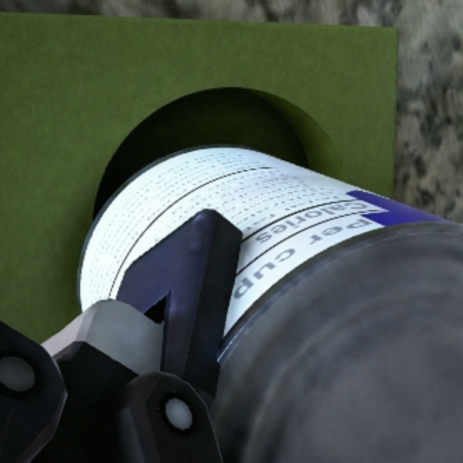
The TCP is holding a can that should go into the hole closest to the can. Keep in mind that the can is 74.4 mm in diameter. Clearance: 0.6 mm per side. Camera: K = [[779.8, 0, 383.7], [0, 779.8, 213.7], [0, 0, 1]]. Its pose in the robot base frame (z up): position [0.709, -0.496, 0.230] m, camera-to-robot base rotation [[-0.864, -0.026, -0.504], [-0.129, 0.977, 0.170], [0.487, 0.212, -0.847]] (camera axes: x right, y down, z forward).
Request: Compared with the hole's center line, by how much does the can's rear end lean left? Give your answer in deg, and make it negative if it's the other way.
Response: 2
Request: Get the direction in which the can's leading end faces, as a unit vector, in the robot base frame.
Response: [-0.04, 0.03, -1.00]
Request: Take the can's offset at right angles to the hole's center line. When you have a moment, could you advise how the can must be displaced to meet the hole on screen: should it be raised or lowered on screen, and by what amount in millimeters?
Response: Raised, 13.9 mm
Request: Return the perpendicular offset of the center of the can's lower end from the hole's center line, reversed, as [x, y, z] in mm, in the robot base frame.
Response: [-4.4, -14.7, 0.0]
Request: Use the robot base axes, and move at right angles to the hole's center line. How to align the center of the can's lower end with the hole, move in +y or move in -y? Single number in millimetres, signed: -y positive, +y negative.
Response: 14.7
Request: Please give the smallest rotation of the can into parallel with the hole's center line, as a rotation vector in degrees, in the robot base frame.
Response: [-2, -3, 0]
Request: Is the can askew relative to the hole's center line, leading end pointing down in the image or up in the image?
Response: Down
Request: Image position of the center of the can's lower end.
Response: x=219, y=277
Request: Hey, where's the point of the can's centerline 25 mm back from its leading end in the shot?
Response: x=246, y=303
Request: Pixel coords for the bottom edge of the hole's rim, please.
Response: x=238, y=344
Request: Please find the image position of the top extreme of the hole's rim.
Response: x=226, y=87
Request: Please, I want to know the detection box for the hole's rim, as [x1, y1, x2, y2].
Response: [92, 87, 351, 346]
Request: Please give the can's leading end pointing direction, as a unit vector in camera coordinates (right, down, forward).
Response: [-0.45, -0.18, 0.87]
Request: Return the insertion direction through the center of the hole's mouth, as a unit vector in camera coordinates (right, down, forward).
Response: [-0.49, -0.21, 0.85]
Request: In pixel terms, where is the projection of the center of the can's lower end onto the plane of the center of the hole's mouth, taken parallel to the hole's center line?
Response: x=212, y=271
